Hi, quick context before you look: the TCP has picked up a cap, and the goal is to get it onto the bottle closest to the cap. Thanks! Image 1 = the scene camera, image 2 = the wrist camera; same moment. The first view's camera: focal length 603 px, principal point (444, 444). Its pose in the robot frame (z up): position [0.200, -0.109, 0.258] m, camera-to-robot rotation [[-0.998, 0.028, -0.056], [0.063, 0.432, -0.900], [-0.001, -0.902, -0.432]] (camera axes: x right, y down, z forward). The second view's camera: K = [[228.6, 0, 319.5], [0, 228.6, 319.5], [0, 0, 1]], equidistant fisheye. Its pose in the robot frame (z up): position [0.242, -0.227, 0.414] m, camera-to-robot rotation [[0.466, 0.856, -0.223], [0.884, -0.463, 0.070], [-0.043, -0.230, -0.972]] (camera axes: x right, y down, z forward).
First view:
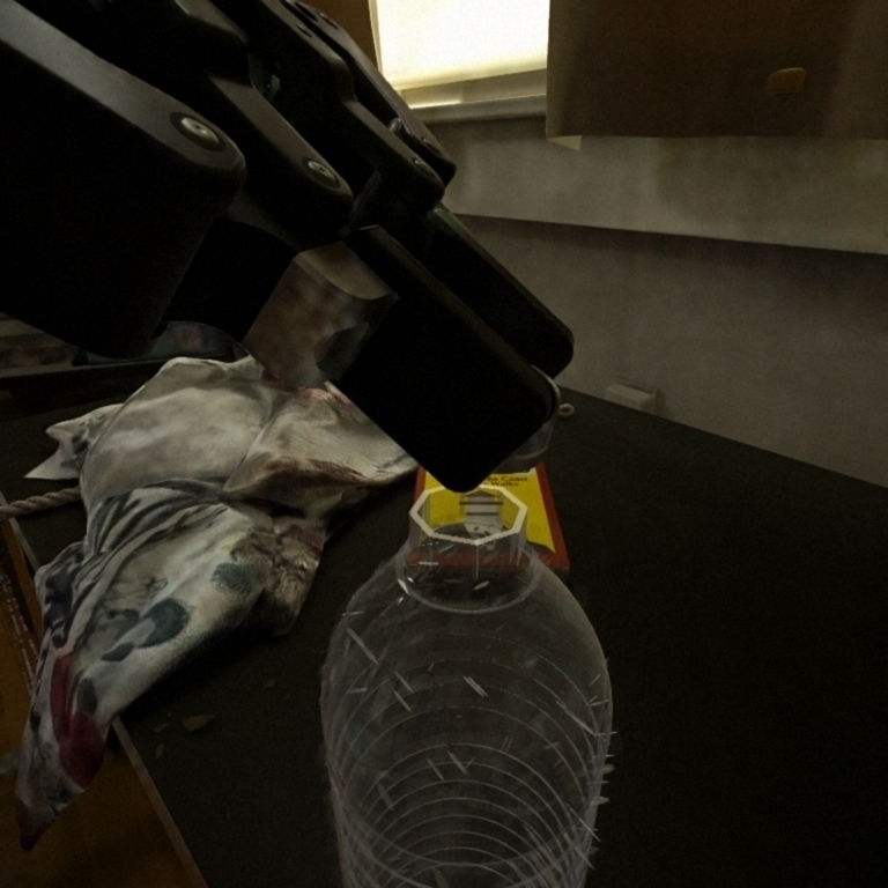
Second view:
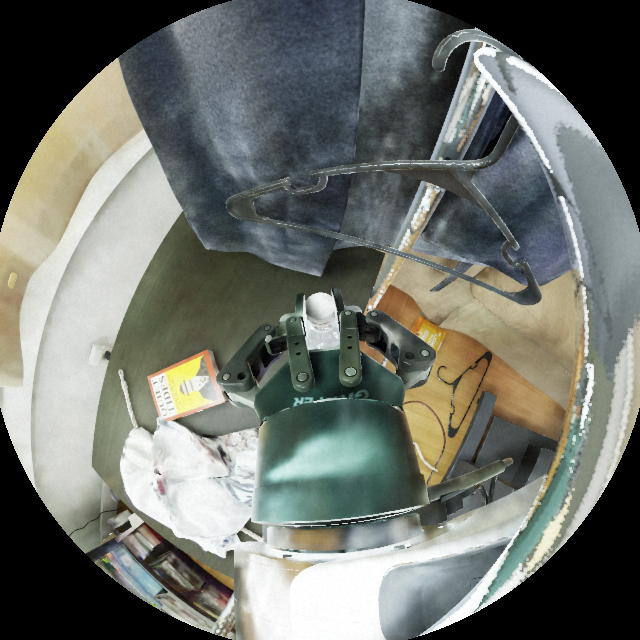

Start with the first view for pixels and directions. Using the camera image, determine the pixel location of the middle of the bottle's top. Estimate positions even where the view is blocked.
(468, 510)

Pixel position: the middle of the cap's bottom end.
(469, 431)

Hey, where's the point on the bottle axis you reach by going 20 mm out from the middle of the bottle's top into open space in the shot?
(470, 414)

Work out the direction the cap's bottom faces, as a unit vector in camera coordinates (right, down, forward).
[-0.22, 0.85, 0.47]

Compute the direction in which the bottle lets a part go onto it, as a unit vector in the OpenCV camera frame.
[0.00, 0.90, 0.43]

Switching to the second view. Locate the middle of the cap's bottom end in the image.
(320, 311)

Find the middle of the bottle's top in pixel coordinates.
(321, 315)

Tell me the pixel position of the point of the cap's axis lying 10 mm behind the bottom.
(320, 306)

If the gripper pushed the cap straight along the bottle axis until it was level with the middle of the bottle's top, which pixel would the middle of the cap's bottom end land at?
(321, 316)

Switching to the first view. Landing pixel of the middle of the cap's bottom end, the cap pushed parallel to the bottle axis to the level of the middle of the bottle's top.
(468, 509)

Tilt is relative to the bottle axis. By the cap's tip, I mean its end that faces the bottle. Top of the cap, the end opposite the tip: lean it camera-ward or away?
Away

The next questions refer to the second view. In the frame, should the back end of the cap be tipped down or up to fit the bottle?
down
